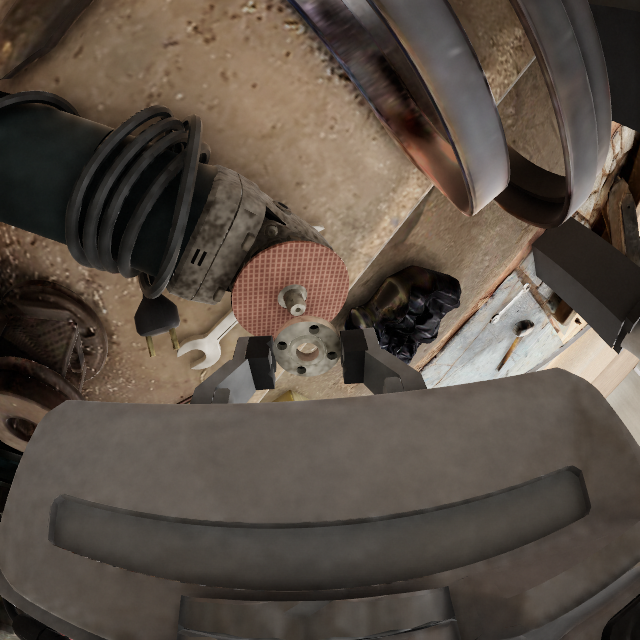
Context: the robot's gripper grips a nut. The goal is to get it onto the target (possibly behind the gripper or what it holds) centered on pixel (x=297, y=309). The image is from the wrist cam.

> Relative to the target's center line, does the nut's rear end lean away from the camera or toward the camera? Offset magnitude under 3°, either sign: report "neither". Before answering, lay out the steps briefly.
Leading end at x=307, y=344
10 mm back along its center line: x=307, y=358
If it were straight, that would be at x=313, y=360
The difference has a component of 3.8 px toward the camera
At about 1.47 px/mm, that's 3.8 / 1.47 = 2.6 mm
Its rear end leans asin(2.6 / 10) = 15° that way, so its leading end points away from the camera
Final answer: Toward

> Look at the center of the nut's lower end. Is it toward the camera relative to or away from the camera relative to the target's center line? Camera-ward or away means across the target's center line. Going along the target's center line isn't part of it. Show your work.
Leading end at x=307, y=344, target at x=297, y=309
Gap along the axis ≈ 21.7 mm
Pushed straight on, it lands at x=295, y=313
Its miss has a component of 2.5 px away from the camera
Scale that way ≈ 1.49 px/mm
Offset = 2.5 / 1.49 = 1.7 mm
Final answer: Away

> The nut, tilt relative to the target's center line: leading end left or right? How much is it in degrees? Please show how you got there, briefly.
Leading end at x=307, y=344
10 mm back along its center line: x=307, y=358
If it were straight, that would be at x=313, y=360
The difference has a component of 4.8 px left
At about 2.35 px/mm, that's 4.8 / 2.35 = 2.0 mm
Its rear end leans asin(2.0 / 10) = 12° that way, so its leading end points right
Final answer: Right, 12°
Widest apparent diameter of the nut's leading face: 67 px
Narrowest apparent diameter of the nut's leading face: 54 px
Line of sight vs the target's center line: 42°
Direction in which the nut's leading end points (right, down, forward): [-0.04, -0.51, 0.86]
